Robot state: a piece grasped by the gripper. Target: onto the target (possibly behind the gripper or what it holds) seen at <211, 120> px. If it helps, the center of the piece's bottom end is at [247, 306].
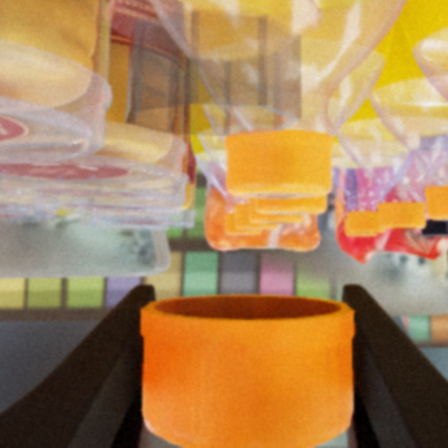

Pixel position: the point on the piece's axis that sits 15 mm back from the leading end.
[247, 415]
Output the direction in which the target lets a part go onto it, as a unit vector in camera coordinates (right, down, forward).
[0.01, -0.97, 0.25]
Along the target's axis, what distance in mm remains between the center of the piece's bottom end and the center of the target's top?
26.4 mm
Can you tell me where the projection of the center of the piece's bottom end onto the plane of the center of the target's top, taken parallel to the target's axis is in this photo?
[248, 131]
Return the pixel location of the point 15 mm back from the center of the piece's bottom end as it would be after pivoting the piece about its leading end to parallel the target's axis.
[247, 416]
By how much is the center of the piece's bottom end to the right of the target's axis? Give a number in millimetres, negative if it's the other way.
5.6
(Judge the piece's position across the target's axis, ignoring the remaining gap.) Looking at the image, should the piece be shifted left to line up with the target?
Yes
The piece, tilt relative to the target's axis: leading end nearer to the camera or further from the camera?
Nearer
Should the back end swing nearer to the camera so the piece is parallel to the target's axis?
Yes
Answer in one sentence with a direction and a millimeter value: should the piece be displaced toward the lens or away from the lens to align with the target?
It should be displaced 8.3 mm toward the lens.
